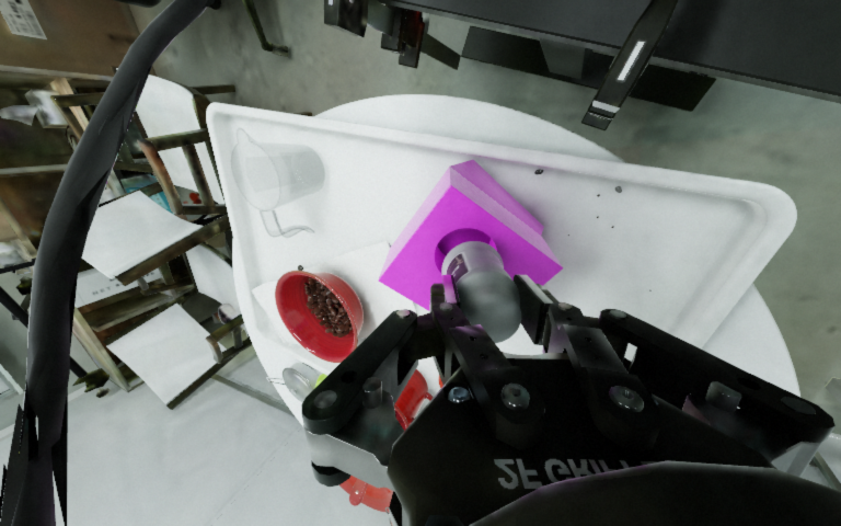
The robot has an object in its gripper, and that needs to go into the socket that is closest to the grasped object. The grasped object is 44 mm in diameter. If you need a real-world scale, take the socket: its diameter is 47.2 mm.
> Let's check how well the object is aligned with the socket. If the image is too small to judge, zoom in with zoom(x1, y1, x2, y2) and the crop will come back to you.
zoom(320, 140, 550, 370)
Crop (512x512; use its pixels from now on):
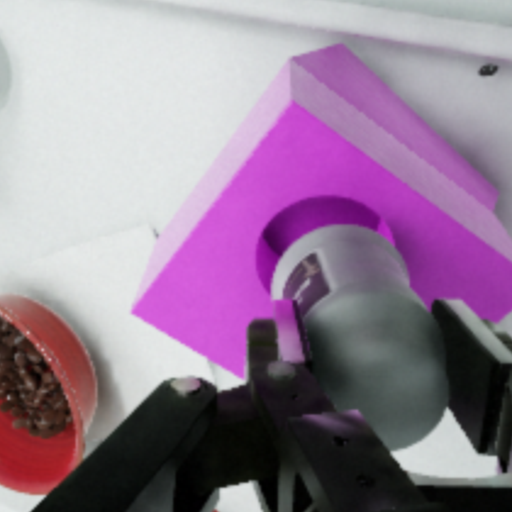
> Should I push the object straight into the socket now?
Not yet. Swing the object's back end 5° left and 10° away from the camera, pivoting on its leading end. Move the object 3.4 mm left and 4.3 mm toward the camera. Then slide it straight in.
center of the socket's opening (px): (324, 259)
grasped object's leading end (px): (338, 288)
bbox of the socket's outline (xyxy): [255, 195, 395, 316]
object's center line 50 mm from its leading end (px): (369, 360)
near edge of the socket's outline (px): (315, 196)
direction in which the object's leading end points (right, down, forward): [0.02, -0.34, 0.94]
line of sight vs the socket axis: 29°
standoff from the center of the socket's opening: 12.7 mm
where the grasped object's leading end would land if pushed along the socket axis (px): (336, 268)
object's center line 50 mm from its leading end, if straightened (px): (354, 390)
